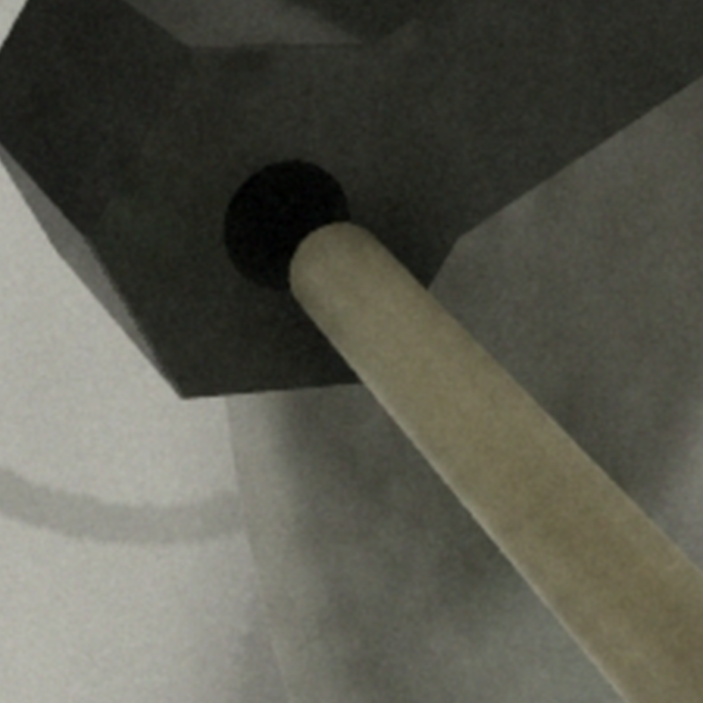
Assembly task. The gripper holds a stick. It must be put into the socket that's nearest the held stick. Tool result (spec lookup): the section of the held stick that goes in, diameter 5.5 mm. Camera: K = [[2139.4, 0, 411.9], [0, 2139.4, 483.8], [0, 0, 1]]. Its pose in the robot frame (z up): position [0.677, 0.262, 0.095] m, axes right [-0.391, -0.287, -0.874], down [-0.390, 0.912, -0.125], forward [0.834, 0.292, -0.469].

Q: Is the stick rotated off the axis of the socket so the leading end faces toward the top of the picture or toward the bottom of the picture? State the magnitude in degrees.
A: Up, 1 degree
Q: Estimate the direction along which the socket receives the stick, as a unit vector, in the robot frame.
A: [1.00, 0.00, 0.00]
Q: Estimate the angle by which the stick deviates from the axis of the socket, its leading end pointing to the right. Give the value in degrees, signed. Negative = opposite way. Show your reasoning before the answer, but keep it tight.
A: Leading end at (334, 267)
30 mm back along its center line: (542, 500)
If it were straight, that would be at (583, 478)
The difference has a component of 40.9 px to the left
At about 20.98 px/mm, that's 40.9 / 20.98 = 1.9 mm
Its back end leans asin(1.9 / 30) = 4° that way, so its leading end points to the right
Answer: 4
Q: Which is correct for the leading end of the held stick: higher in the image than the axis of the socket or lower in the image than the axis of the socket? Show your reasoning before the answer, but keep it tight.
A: Leading end at (334, 267), socket at (287, 226)
Gap along the axis ≈ 1.2 mm
Pushed straight in, it lands at (326, 260)
Its miss has a component of 39.9 px toward the bottom of the picture
Scale that way ≈ 17.26 px/mm
Offset = 39.9 / 17.26 = 2.3 mm
Answer: Lower
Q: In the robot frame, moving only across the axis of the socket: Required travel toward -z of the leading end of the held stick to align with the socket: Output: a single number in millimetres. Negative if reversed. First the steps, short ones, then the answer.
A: Move to the right ≈ -2.3 mm, along [0.00, -0.31, -0.95]
Move toward the bottom of the picture ≈ -2.3 mm, along [0.00, 0.95, -0.31]
z: -2.3 × -0.95 + -2.3 × -0.31 = 2.9 mm
Answer: -2.9
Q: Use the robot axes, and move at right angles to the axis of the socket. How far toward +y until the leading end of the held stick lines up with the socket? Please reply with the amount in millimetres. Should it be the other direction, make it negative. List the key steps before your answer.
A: Move to the right ≈ -2.3 mm, along [0.00, -0.31, -0.95]
Move toward the bottom of the picture ≈ -2.3 mm, along [0.00, 0.95, -0.31]
y: -2.3 × -0.31 + -2.3 × 0.95 = -1.5 mm
Answer: -1.5
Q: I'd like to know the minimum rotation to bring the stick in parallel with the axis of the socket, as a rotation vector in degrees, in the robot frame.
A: [0, -3, 3]
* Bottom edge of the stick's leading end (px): (335, 314)
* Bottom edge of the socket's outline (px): (289, 289)
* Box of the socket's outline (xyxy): [223, 160, 350, 290]
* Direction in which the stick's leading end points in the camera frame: [-0.33, -0.42, 0.84]
